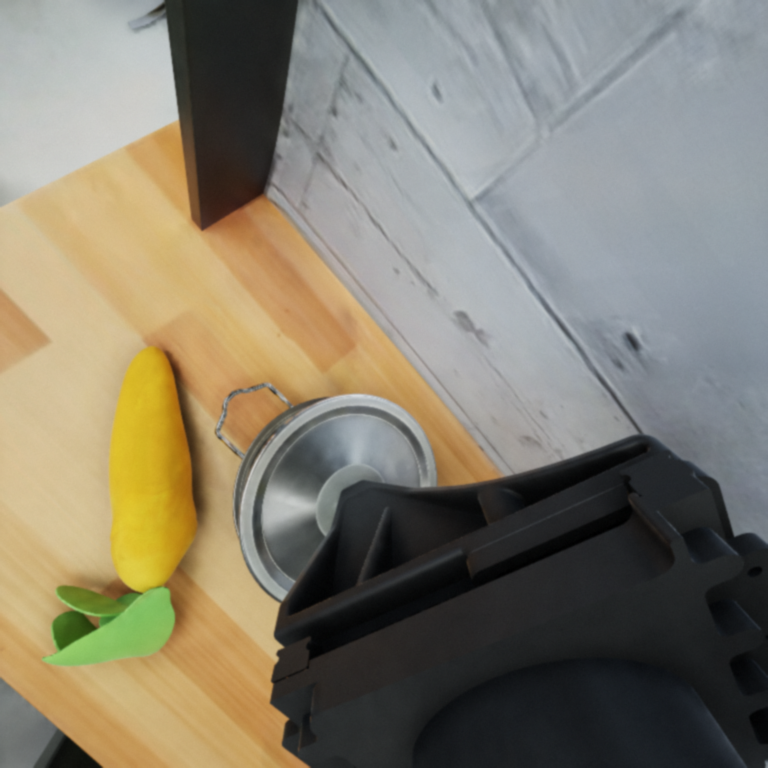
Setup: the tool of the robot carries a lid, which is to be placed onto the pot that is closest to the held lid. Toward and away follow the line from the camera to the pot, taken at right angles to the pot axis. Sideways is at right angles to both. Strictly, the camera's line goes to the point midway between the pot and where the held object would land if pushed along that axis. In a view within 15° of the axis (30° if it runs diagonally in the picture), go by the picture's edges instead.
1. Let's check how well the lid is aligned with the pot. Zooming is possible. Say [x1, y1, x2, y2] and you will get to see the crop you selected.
[140, 310, 550, 720]
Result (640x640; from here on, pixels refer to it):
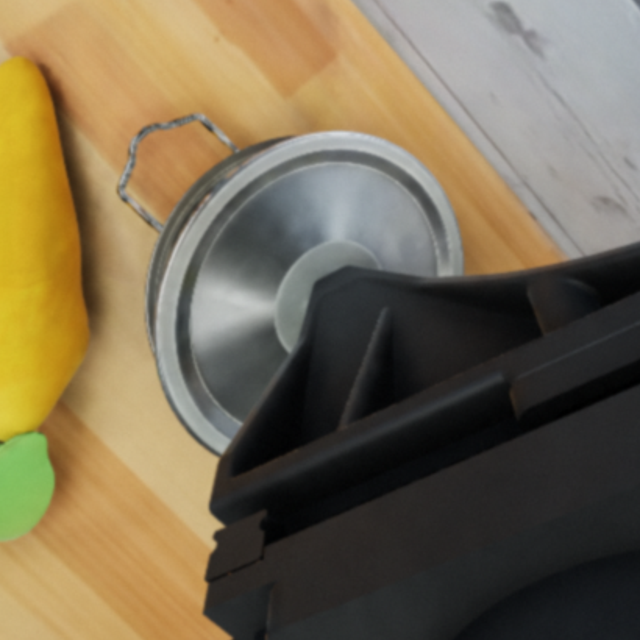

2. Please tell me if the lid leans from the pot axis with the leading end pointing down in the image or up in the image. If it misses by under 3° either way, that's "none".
none

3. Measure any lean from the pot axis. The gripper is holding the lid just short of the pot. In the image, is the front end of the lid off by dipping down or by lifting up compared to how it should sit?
up

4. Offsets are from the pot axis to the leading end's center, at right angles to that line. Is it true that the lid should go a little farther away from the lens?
No

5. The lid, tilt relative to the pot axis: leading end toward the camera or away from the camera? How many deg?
Toward, 17°

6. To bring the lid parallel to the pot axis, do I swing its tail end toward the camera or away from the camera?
Toward
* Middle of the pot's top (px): [309, 288]
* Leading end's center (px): [327, 298]
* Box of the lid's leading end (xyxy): [151, 130, 459, 467]
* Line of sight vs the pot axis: 15°
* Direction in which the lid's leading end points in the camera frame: [-0.53, -0.07, 0.85]

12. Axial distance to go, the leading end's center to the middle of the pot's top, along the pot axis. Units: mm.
Hard to tell when looking along the axis: probably 5 to 28 mm. A side view would help.
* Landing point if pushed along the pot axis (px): [313, 290]
